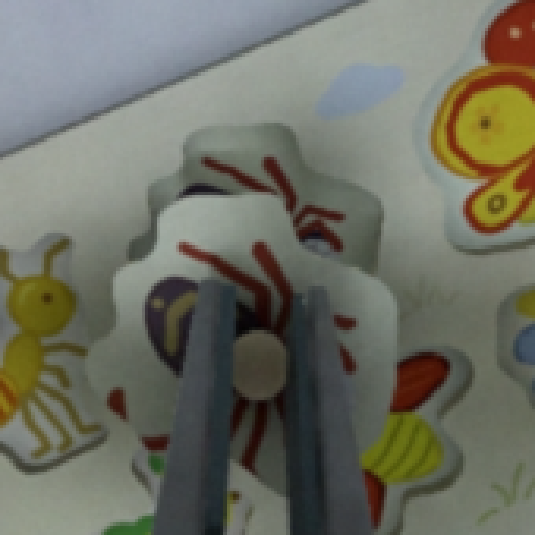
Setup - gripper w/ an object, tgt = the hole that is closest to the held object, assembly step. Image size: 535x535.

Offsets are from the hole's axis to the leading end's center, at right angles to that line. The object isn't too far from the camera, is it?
Yes, it is.
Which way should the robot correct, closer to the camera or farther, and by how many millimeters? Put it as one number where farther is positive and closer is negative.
-6.9 mm
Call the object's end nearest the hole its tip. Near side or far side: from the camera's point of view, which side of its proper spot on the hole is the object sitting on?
Far side
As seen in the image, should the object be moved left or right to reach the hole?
Right
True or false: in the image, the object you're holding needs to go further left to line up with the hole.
False
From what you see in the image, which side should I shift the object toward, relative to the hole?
The right
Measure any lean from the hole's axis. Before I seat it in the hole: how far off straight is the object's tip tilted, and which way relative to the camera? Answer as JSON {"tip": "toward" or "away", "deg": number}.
{"tip": "away", "deg": 19}
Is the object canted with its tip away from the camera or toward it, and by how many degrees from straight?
Tip away from the camera, 19°
